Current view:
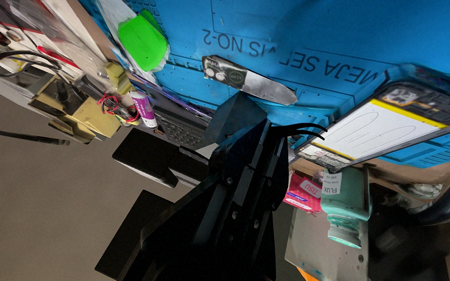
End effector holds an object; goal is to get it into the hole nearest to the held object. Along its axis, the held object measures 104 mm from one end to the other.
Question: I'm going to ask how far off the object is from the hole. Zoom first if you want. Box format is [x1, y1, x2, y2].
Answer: [190, 90, 290, 190]
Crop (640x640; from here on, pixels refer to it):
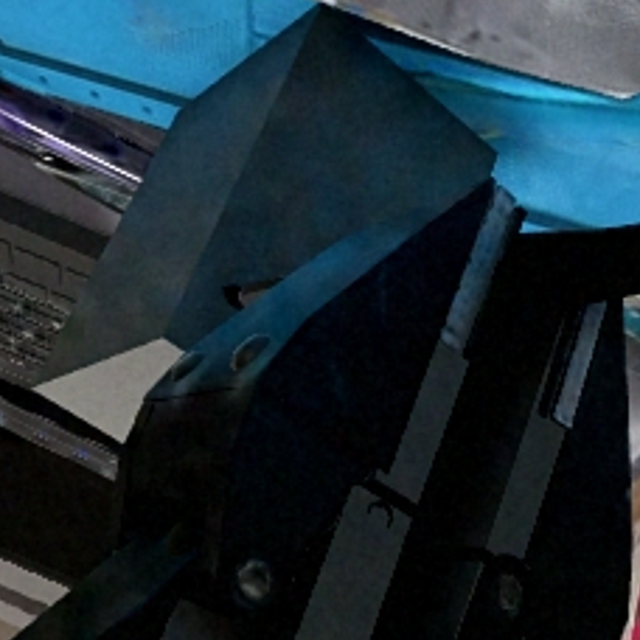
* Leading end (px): (250, 304)
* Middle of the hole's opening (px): (249, 306)
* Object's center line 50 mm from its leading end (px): (424, 285)
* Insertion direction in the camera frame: [-0.52, 0.19, 0.83]
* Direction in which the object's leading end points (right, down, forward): [-0.44, 0.03, 0.90]
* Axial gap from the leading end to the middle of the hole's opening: 2.8 mm
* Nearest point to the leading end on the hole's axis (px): (258, 303)
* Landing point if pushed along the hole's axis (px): (242, 307)
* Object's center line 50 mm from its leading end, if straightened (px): (448, 228)

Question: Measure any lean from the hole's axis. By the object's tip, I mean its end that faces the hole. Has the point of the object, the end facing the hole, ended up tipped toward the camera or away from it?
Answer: Away from it

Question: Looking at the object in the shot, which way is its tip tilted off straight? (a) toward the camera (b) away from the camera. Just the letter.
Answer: b

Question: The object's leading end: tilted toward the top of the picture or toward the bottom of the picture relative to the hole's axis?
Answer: Up

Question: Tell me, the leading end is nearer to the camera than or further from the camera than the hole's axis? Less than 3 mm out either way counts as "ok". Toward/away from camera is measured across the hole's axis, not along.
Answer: ok

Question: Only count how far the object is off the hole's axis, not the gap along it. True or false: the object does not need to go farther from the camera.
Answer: False
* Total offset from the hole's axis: 1.7 mm
